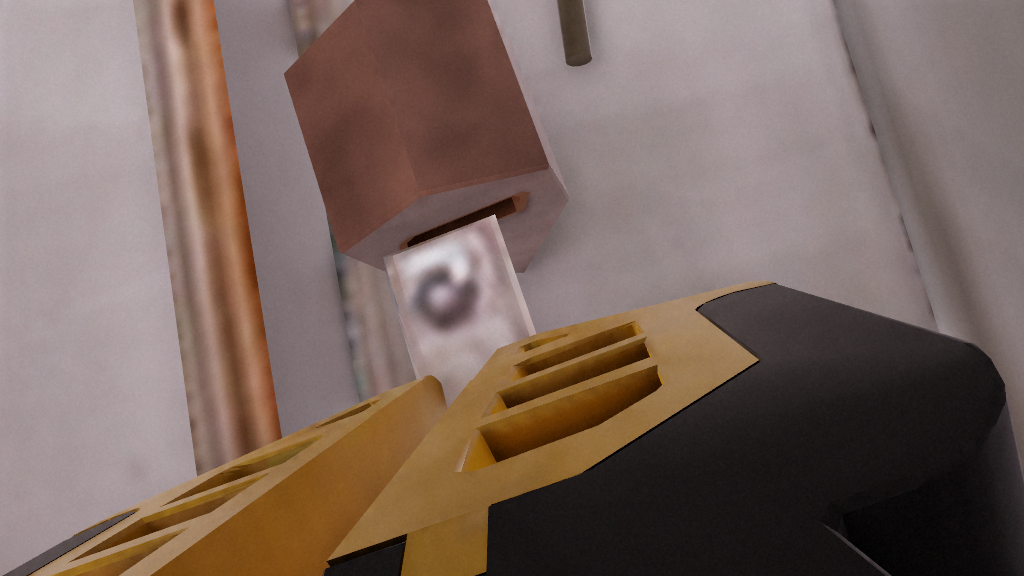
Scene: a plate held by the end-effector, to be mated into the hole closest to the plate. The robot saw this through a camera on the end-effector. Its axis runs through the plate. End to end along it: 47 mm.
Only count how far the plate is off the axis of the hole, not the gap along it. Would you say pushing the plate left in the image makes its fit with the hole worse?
Yes
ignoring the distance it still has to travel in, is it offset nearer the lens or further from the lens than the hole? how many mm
nearer the lens, 10.7 mm
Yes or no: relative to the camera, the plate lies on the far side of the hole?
No
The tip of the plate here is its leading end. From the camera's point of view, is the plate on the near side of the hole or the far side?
The near side.
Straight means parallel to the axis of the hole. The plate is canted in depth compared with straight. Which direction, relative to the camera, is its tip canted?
Away from the camera
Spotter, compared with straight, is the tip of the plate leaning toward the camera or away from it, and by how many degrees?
Away from the camera, 4°
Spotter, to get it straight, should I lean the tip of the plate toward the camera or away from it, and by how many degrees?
Toward the camera, 4°
